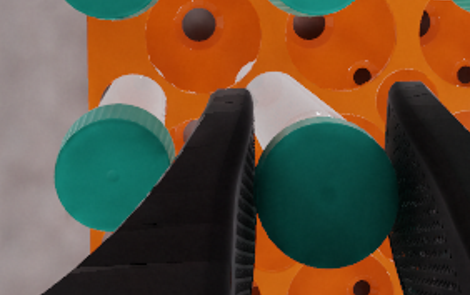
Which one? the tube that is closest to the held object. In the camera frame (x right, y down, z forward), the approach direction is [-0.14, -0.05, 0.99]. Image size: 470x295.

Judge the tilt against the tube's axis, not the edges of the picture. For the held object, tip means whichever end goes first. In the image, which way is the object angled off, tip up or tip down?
Tip down
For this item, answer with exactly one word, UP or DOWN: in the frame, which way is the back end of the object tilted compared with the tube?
UP
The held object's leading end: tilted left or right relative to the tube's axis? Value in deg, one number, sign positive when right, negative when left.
8
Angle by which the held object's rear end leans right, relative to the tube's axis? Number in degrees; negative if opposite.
-8
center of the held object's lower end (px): x=323, y=187
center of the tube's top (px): x=317, y=155
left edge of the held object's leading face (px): x=252, y=189
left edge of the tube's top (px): x=271, y=157
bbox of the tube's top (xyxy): [271, 111, 361, 201]
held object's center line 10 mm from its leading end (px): x=327, y=194
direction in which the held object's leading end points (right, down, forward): [0.00, 0.14, 0.99]
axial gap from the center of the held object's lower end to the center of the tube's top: 20 mm
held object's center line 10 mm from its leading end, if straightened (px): x=337, y=207
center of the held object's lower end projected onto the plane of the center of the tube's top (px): x=301, y=156
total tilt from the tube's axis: 13°
